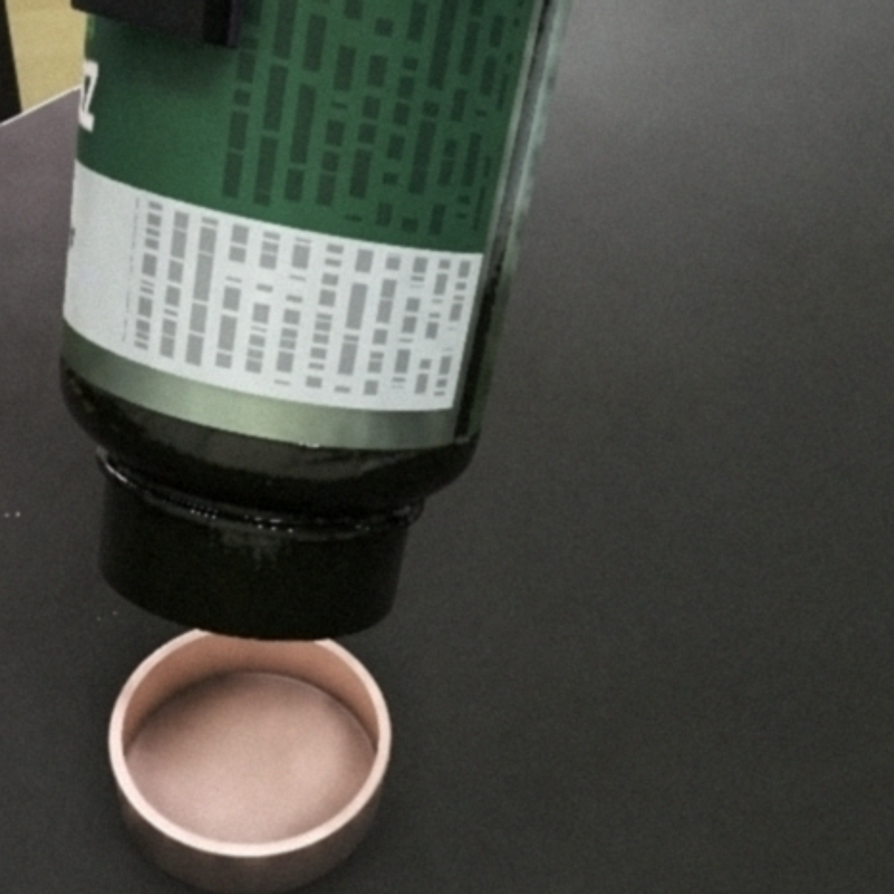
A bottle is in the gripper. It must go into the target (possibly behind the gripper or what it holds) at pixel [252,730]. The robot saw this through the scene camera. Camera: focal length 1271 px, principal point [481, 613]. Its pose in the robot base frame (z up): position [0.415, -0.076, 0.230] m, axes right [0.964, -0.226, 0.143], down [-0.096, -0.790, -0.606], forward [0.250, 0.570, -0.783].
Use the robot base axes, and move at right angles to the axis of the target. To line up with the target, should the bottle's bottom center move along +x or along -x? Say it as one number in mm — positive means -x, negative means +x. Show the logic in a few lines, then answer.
Move right ≈ 0.5 mm, along [0.99, -0.12, 0.00]
Move farther from the camera ≈ 0.2 mm, along [0.12, 0.99, 0.00]
x: 0.5 × 0.99 + 0.2 × 0.12 = 0.5 mm
=> -0.5

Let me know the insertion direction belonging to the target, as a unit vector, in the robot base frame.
[0.00, 0.00, -1.00]

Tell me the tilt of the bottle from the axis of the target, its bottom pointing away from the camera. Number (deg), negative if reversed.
-28

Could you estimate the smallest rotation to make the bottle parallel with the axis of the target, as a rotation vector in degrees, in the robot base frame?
[26, -11, 0]

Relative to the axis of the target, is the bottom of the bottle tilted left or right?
left

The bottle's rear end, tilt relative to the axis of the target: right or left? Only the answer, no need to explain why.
right

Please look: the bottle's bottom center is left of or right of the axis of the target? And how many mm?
0.5 mm left

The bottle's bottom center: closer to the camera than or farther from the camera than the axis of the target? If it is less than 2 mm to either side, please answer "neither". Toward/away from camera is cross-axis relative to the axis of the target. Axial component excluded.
neither
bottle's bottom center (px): [250, 576]
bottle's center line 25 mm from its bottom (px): [271, 430]
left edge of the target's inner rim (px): [120, 732]
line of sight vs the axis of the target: 32 degrees
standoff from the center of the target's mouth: 47.3 mm
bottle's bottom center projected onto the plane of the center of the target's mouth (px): [250, 731]
